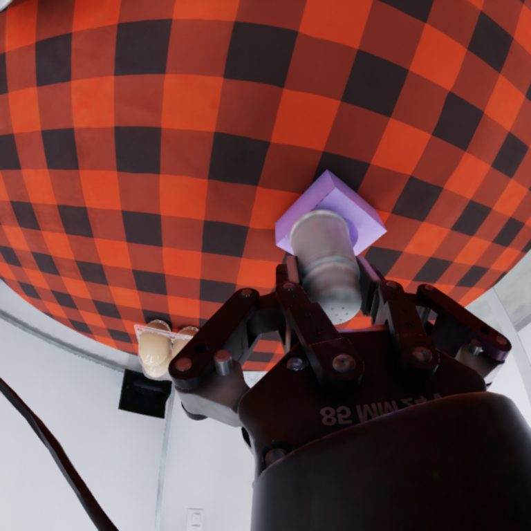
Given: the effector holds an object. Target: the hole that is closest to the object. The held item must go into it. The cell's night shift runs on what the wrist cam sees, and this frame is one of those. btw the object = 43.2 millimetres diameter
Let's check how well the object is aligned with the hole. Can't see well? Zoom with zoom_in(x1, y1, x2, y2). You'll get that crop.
zoom_in(160, 130, 420, 390)
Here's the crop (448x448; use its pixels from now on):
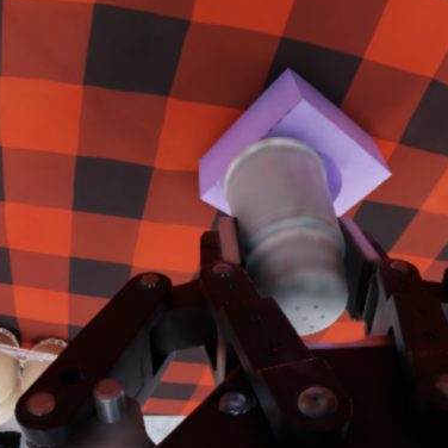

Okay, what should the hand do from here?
Swing the object's rear end 5 deg away from the camera, pivoting on its leading end. Move the object 8 mm right and 16 mm away from the camera. Then guide it straight in.
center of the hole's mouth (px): x=296, y=187
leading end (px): x=274, y=181
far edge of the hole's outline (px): x=303, y=220
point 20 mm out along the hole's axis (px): x=304, y=218
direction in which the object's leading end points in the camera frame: [0.03, -0.64, 0.76]
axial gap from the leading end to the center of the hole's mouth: 11 mm
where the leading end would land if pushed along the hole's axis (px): x=271, y=165
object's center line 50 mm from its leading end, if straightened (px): x=294, y=275
